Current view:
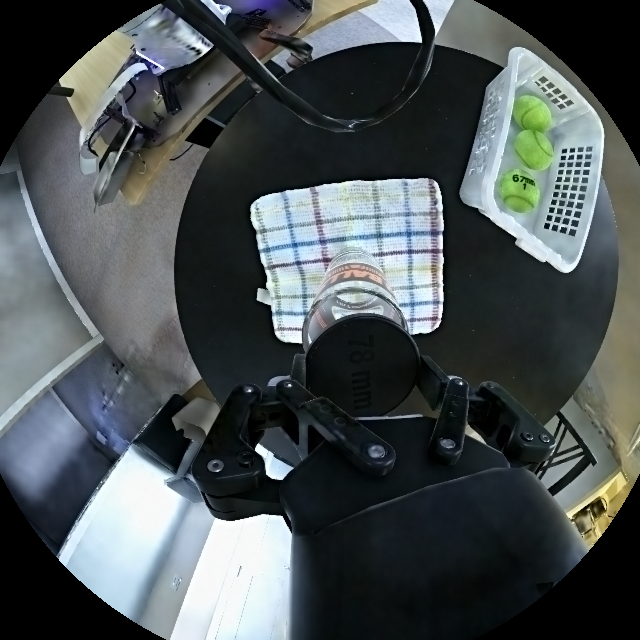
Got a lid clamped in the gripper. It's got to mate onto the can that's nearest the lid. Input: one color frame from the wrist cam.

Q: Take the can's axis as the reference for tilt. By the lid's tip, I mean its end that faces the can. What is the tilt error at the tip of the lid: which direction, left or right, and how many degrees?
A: Left, 9°

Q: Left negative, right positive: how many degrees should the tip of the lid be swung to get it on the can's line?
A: 9°

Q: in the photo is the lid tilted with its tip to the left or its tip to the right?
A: left

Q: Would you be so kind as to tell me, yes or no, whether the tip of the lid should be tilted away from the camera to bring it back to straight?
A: No

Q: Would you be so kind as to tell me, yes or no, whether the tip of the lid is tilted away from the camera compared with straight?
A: Yes

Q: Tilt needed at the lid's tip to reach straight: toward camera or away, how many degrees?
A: Toward, 9°

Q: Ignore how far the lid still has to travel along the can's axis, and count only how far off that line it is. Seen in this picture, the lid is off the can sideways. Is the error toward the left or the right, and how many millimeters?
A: Toward the right, 4.0 mm

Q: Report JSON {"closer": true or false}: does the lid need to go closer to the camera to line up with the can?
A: {"closer": true}

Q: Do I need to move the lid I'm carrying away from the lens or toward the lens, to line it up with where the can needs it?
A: I need to move it toward the lens.

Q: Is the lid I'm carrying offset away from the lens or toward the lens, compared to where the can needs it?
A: It's offset away from the lens.
